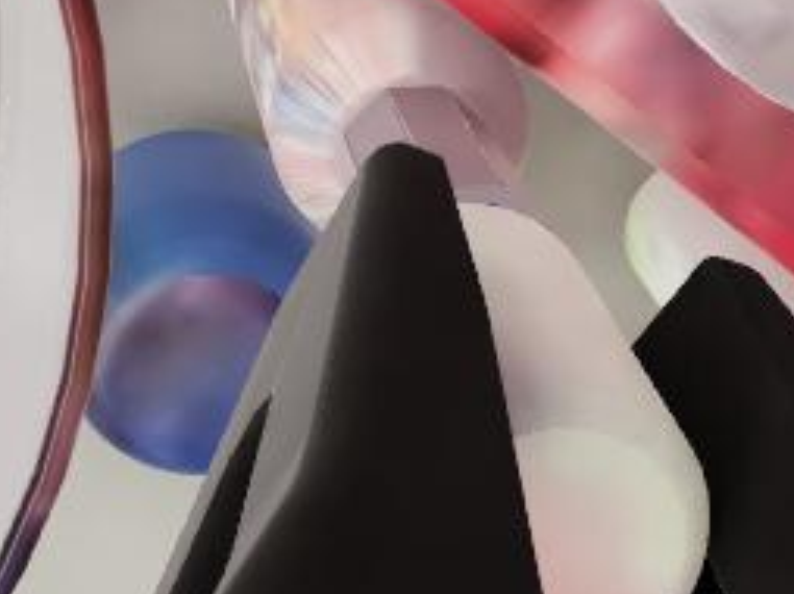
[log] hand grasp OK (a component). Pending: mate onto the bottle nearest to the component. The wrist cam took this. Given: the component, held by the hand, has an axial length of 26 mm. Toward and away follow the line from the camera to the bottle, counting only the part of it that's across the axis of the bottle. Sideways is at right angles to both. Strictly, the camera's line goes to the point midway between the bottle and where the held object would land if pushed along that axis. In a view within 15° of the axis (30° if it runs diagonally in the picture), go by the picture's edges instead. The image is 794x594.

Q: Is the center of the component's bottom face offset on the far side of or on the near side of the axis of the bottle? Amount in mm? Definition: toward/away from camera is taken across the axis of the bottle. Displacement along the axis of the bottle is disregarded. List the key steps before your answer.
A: Leading end at (451, 325), bottle at (467, 264)
Gap along the axis ≈ 19.7 mm
Pushed straight on, it lands at (399, 206)
Its miss has a component of 81.4 px to the near side
Scale that way ≈ 12.94 px/mm
Offset = 81.4 / 12.94 = 6.3 mm
So: Near side, 6.3 mm
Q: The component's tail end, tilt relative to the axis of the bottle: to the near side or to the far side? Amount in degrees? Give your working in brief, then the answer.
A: If it were straight, the component would be seen about 27° from end-on
It's seen about 27° from end-on
Its tail end leans 27 - 27 = 0°
So: 0°
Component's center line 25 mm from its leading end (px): (544, 544)
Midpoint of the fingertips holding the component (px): (523, 277)
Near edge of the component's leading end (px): (396, 208)
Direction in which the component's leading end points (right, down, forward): [-0.18, -0.39, 0.90]
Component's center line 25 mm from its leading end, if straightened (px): (547, 545)
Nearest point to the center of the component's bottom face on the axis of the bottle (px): (528, 389)
